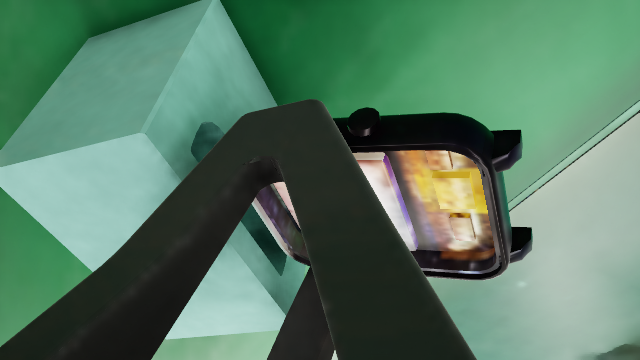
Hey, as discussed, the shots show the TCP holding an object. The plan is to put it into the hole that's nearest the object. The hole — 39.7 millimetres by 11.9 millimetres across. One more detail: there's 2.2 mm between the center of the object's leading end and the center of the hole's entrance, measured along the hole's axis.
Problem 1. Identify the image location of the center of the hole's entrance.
(247, 199)

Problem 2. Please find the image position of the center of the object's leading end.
(251, 197)

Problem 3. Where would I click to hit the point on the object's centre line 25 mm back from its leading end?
(368, 198)

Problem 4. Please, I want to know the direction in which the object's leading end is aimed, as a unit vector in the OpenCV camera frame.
[-0.90, 0.00, 0.43]

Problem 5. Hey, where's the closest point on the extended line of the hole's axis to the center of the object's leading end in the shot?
(256, 197)

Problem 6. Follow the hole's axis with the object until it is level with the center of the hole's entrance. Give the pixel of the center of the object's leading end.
(242, 198)

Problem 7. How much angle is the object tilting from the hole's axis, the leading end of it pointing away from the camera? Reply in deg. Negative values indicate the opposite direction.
+5

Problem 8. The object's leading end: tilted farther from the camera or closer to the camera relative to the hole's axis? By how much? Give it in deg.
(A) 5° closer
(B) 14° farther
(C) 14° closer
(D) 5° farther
D

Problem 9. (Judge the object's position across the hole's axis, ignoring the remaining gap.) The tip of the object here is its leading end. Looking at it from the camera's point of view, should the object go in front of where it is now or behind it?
behind

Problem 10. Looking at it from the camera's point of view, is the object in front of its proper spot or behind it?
front

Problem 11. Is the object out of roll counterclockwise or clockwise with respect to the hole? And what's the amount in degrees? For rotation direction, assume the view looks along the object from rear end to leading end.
3° counterclockwise

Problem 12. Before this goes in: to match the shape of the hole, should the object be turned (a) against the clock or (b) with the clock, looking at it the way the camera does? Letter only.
b
